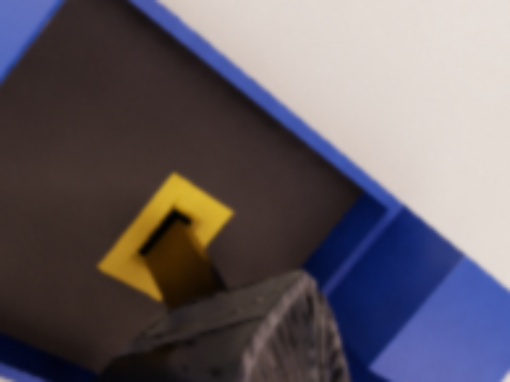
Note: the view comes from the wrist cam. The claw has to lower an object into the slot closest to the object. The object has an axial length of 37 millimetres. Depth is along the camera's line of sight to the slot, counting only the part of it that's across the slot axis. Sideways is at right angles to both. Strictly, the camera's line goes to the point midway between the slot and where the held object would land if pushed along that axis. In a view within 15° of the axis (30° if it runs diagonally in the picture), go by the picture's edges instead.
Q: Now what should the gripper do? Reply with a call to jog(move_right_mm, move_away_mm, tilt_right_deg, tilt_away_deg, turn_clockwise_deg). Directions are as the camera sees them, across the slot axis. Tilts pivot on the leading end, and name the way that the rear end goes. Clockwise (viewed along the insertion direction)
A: jog(0.3, -0.5, 0, -1, -2)
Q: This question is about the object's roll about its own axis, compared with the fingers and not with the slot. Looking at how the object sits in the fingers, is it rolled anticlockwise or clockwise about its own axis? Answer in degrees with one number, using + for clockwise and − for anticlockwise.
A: -14.4
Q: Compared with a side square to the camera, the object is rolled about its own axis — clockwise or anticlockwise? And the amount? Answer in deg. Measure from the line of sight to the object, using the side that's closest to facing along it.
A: anticlockwise, 23.6°
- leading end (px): (167, 243)
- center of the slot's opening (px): (167, 239)
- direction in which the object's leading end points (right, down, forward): [-0.38, -0.41, 0.83]
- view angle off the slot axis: 34.1°
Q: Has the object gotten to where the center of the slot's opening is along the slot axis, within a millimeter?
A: yes
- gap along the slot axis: 0.7 mm
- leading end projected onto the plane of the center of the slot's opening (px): (166, 242)
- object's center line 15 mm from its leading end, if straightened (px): (188, 281)
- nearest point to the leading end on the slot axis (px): (167, 241)
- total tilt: 0.9°
